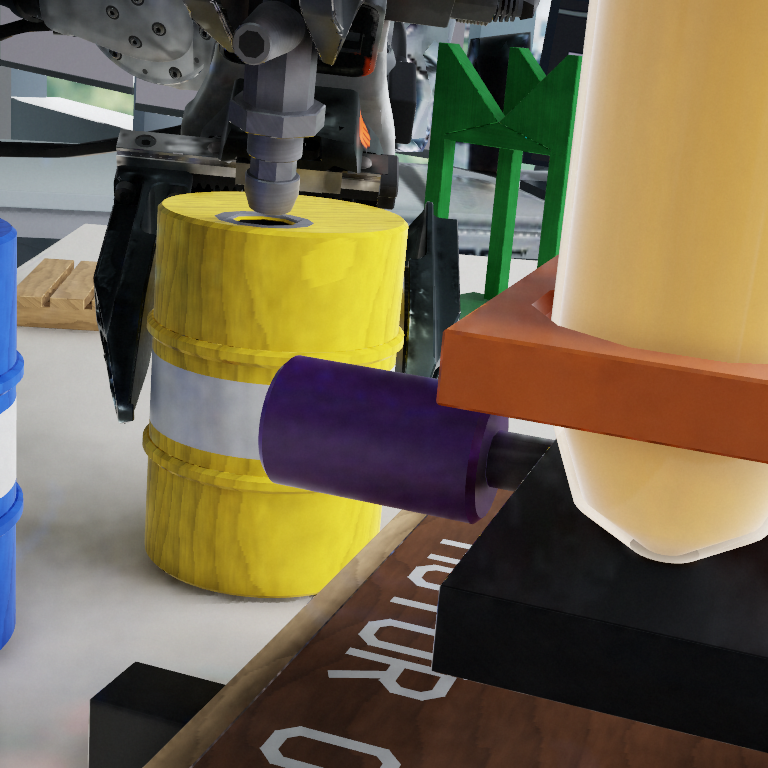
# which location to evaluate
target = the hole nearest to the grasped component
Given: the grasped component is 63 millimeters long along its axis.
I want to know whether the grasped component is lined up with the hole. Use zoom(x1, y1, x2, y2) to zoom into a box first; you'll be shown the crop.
zoom(160, 10, 410, 260)
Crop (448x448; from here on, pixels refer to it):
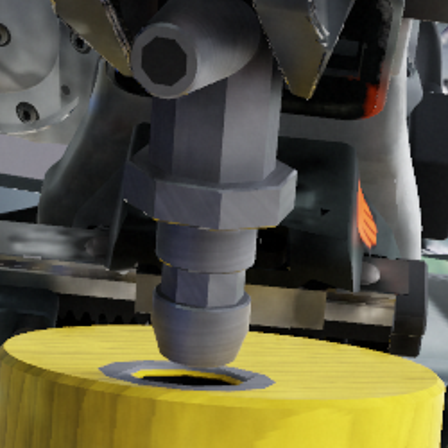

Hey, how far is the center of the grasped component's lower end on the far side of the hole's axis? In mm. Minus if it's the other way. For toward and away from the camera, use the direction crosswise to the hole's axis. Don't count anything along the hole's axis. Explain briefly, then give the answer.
Leading end at (197,354), hole at (187,375)
Gap along the axis ≈ 4.0 mm
Pushed straight in, it lands at (195,387)
Its miss has a component of 10.7 px toward the camera
Scale that way ≈ 1.27 px/mm
Offset = 10.7 / 1.27 = 8.4 mm
Answer: -8.4

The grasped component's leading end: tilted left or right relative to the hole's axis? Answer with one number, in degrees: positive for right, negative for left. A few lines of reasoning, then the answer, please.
Leading end at (197,354)
30 mm back along its center line: (215,114)
If it were straight, that would be at (211,106)
The difference has a component of 4.4 px right
At about 8.45 px/mm, that's 4.4 / 8.45 = 0.5 mm
Its upper end leans asin(0.5 / 30) = 1° that way, so its leading end points left
Answer: -1

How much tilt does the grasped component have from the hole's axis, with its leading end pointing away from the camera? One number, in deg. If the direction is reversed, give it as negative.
12
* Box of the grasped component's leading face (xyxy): [155, 339, 239, 370]
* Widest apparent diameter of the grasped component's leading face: 84 px
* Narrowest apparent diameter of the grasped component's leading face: 30 px
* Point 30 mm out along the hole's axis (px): (200,135)
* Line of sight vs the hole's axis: 81 deg
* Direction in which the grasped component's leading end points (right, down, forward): [-0.11, 0.88, 0.46]
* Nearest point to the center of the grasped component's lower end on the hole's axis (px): (189,344)
